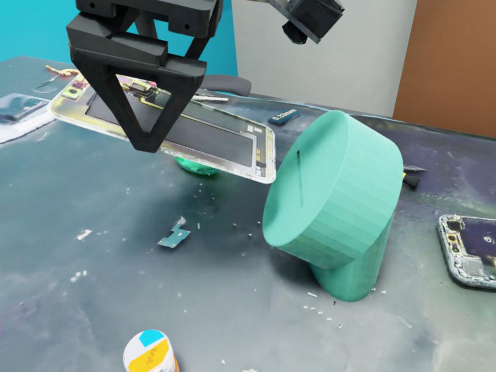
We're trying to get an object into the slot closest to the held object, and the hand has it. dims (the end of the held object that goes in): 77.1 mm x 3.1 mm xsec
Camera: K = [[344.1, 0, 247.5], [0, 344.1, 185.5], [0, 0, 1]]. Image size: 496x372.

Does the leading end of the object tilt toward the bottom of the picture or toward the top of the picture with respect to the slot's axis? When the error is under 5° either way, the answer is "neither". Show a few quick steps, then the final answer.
Leading end at [275, 155]
50 mm back along its center line: [218, 135]
If it were straight, that would be at [221, 127]
The difference has a component of 9.3 px toward the bottom of the picture
At about 1.27 px/mm, that's 9.3 / 1.27 = 7.3 mm
Its rear end leans asin(7.3 / 50) = 8° that way, so its leading end points toward the top of the picture
So: up
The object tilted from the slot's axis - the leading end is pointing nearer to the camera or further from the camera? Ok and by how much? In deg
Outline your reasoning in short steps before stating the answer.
If it were straight, the object would be seen about 73° from end-on
It's seen about 75° from end-on
Its rear end leans 75 - 73 = 2° further from the camera, so its leading end points nearer to the camera
So: nearer, 2°
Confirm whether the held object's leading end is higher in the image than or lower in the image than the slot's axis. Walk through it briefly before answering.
Leading end at [275, 155], slot at [299, 176]
Gap along the axis ≈ 24.8 mm
Pushed straight in, it lands at [300, 168]
Its miss has a component of 7.6 px toward the top of the picture
Scale that way ≈ 1.2 px/mm
Offset = 7.6 / 1.2 = 6.3 mm
So: higher
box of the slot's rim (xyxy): [296, 149, 303, 210]
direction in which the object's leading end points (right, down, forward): [0.93, 0.30, 0.20]
